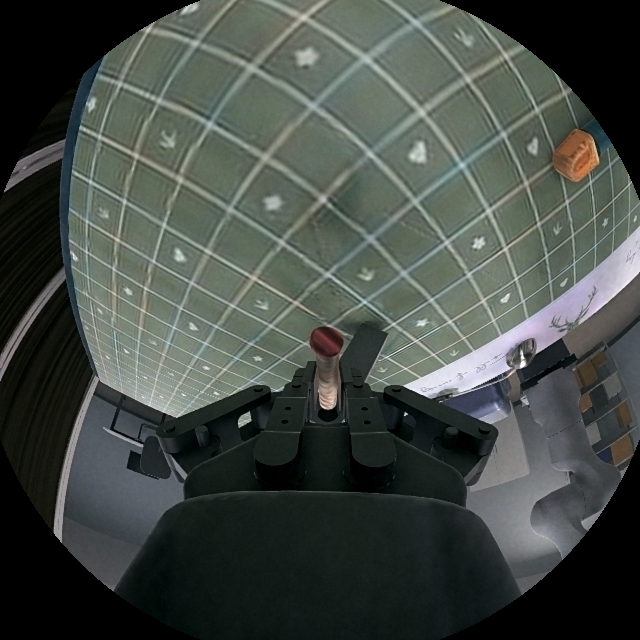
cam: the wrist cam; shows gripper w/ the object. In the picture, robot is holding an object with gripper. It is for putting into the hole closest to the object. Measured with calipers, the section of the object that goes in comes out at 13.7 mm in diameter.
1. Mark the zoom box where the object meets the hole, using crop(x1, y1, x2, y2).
crop(270, 340, 370, 440)
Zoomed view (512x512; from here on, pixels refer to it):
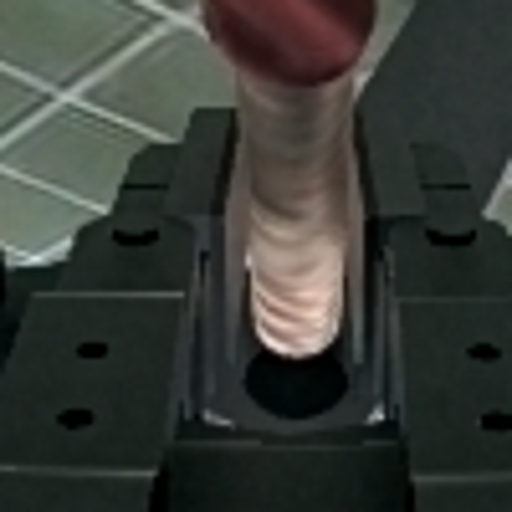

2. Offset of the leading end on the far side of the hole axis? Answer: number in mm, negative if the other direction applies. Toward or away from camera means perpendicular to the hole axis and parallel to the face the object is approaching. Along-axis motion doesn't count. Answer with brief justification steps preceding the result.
Leading end at [297, 319], hole at [296, 367]
Gap along the axis ≈ 8.4 mm
Pushed straight in, it lands at [296, 337]
Its miss has a component of 29.9 px away from the camera
Scale that way ≈ 5.58 px/mm
Offset = 29.9 / 5.58 = 5.4 mm
So: +5.4

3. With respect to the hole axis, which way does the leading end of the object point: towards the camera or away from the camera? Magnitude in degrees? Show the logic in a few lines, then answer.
If it were straight, the object would be seen about 22° from end-on
It's seen about 24° from end-on
Its rear end leans 24 - 22 = 2° away from the camera, so its leading end points towards the camera
So: 2° towards
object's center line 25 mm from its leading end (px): [297, 247]
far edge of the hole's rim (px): [299, 315]
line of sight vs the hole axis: 19°
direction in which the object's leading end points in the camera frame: [0.03, 0.70, 0.71]
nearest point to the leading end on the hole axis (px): [297, 350]
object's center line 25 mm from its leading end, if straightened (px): [300, 255]
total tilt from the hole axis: 3°
